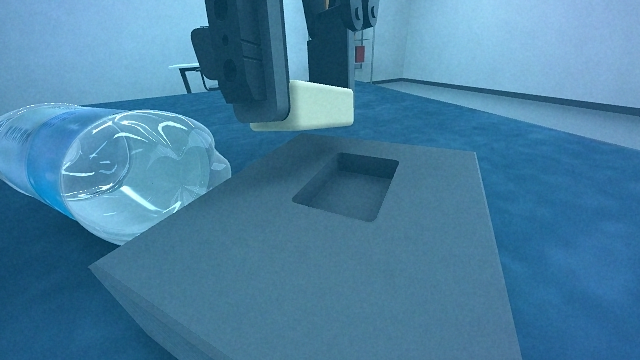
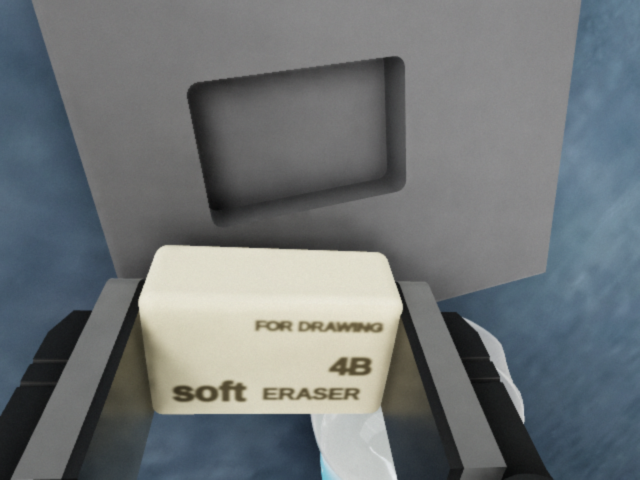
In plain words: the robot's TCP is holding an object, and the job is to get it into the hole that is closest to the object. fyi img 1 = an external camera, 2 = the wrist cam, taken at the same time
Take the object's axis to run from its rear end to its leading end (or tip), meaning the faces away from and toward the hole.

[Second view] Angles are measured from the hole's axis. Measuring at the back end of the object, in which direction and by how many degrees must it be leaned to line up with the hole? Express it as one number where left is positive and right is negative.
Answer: -13°
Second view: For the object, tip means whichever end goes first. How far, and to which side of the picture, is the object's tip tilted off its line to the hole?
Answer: 13° to the right
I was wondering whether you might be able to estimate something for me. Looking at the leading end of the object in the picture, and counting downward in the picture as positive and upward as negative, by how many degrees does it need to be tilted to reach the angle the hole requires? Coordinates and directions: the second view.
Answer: +7°
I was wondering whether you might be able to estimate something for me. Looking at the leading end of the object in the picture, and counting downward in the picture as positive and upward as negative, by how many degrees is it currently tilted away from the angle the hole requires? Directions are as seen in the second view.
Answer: -7°
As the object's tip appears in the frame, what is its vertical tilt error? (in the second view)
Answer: Tip tilted up
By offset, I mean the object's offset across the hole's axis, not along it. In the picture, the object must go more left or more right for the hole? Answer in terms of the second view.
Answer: More right
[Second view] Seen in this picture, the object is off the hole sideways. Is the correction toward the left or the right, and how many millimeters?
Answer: Toward the right, 11.1 mm
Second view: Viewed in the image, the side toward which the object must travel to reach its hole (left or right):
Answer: Right
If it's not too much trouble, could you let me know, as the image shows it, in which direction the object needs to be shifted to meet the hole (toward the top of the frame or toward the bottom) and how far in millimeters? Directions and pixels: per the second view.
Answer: Toward the top of the frame, 26.5 mm
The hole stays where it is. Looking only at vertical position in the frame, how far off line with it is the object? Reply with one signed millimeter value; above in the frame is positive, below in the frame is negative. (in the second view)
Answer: -26.5 mm
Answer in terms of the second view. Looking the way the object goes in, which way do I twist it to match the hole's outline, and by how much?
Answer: Counterclockwise, 9°
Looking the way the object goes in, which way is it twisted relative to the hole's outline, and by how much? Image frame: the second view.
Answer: Clockwise, 9°
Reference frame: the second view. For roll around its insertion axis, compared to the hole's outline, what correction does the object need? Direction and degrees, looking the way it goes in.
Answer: Counterclockwise 9°
